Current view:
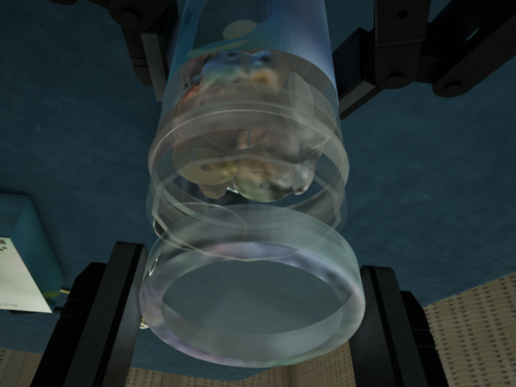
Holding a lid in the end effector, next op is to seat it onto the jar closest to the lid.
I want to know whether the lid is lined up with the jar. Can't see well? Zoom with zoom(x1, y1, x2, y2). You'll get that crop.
zoom(80, 67, 400, 387)
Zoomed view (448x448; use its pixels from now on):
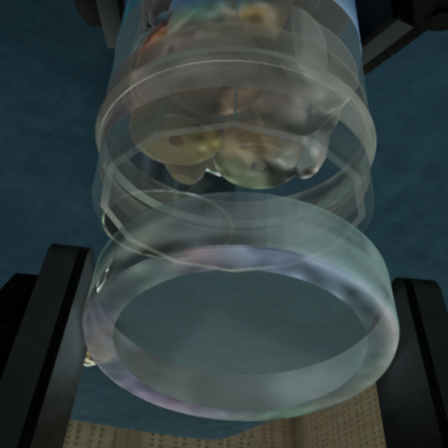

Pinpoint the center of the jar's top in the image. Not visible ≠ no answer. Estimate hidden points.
[229, 212]

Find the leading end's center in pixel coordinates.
[241, 298]

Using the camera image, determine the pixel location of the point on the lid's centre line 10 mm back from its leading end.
[239, 345]

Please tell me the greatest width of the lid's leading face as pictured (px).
296 px

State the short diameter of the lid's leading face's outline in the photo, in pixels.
182 px

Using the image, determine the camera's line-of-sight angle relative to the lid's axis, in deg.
54°

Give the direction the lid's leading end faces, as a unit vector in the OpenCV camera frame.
[0.02, -0.66, 0.75]

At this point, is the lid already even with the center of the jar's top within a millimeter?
no

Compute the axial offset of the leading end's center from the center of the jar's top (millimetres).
11.9 mm

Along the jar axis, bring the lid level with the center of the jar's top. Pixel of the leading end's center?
[242, 244]

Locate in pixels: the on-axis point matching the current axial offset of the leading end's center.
[227, 269]

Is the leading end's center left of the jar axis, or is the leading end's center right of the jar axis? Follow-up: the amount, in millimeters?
right, 2.7 mm

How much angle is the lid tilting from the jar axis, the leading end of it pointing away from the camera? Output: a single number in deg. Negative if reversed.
+12

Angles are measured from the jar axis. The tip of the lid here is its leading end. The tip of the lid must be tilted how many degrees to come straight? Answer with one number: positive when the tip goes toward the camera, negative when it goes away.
+12°

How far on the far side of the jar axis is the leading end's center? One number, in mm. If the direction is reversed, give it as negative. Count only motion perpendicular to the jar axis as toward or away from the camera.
+11.7

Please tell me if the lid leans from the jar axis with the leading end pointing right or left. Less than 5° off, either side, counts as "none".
none
